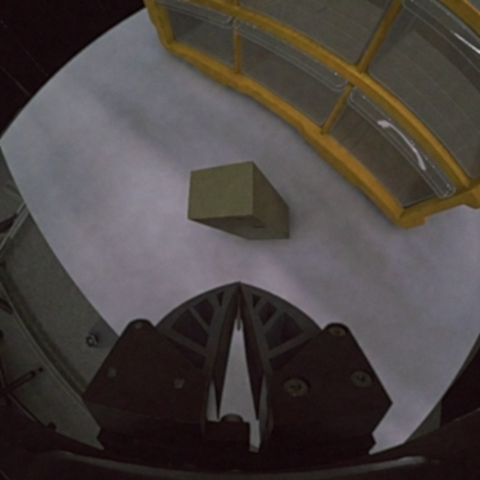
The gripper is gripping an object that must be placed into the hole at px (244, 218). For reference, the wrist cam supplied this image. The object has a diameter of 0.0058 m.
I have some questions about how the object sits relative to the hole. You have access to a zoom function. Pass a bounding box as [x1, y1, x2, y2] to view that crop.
[140, 190, 320, 370]
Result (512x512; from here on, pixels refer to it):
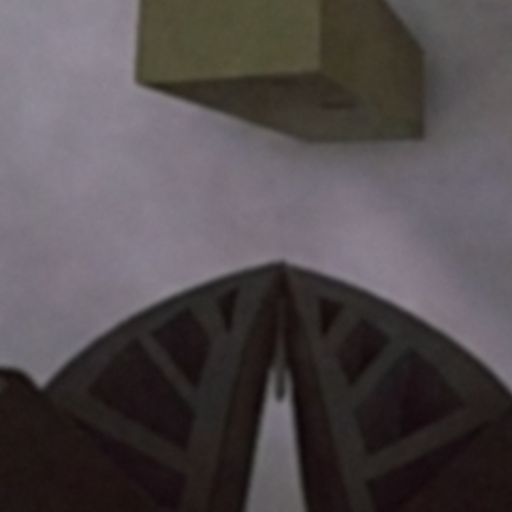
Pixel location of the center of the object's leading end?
(282, 267)
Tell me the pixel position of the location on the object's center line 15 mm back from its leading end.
(280, 350)
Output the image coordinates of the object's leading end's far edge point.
(282, 266)
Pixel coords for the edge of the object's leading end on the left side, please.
(266, 266)
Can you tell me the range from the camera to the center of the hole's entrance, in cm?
13.7 cm
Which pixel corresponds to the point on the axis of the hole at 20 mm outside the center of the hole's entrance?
(293, 184)
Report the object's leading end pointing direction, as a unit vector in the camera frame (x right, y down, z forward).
[0.02, -0.99, 0.12]
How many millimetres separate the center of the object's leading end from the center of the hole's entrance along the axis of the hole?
35.5 mm
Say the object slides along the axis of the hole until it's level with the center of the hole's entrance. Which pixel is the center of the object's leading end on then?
(285, 69)
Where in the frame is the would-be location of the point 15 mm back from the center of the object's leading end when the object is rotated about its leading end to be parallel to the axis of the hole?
(280, 350)
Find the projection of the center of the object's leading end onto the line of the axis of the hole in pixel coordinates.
(292, 263)
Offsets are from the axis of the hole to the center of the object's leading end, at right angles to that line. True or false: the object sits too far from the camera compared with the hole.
False
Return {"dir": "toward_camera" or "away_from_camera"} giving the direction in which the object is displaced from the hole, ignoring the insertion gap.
{"dir": "toward_camera"}
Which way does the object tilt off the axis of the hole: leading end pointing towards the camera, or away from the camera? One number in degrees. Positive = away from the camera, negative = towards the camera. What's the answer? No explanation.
0
